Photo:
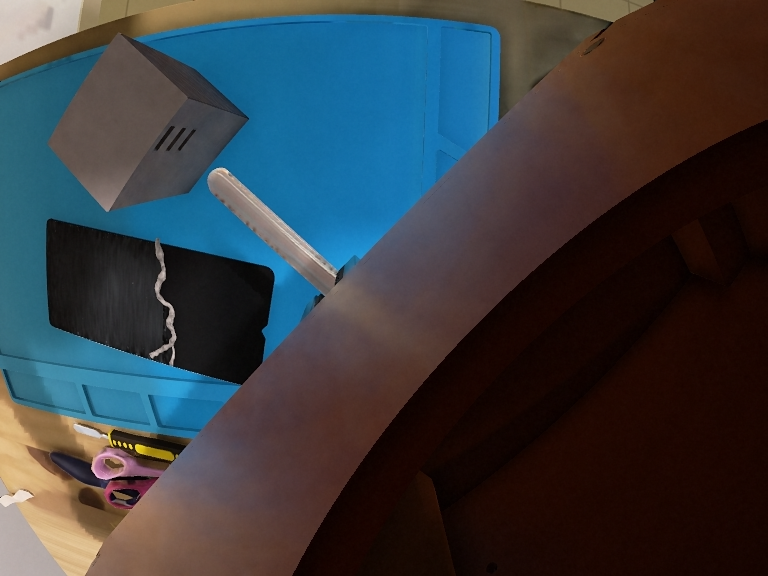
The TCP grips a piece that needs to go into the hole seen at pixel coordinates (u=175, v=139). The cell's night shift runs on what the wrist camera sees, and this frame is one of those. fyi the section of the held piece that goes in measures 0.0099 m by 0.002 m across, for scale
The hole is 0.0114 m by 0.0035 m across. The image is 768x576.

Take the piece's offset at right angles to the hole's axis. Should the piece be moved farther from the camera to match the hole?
Yes
